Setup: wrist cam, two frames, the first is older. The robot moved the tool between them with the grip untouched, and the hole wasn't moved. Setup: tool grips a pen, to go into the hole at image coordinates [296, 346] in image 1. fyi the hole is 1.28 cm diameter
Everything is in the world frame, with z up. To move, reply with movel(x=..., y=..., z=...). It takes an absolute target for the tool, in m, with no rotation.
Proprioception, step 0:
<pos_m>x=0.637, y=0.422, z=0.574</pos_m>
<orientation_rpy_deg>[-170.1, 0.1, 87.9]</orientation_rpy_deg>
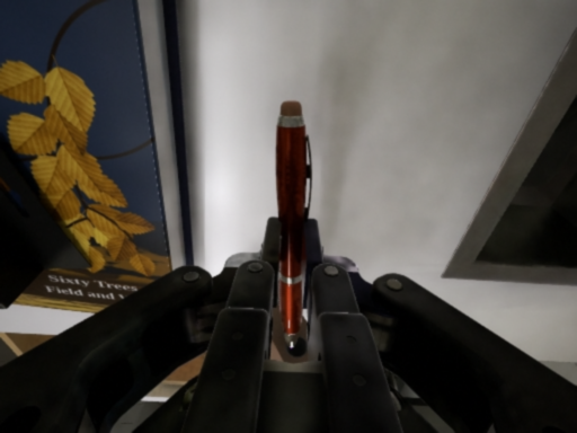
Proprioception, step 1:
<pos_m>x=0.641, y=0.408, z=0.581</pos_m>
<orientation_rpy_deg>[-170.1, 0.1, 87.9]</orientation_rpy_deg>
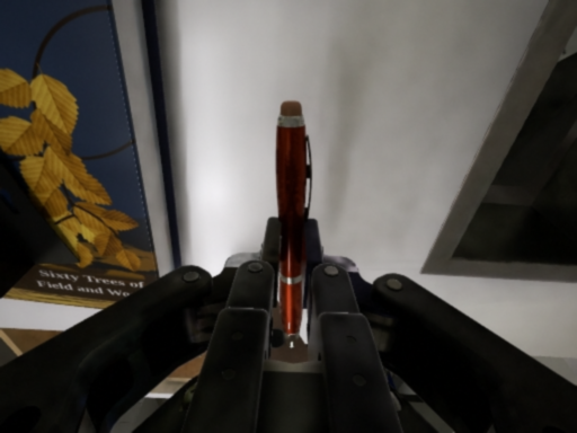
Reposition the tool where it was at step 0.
movel(x=0.637, y=0.422, z=0.574)
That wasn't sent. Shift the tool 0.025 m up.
movel(x=0.641, y=0.408, z=0.606)
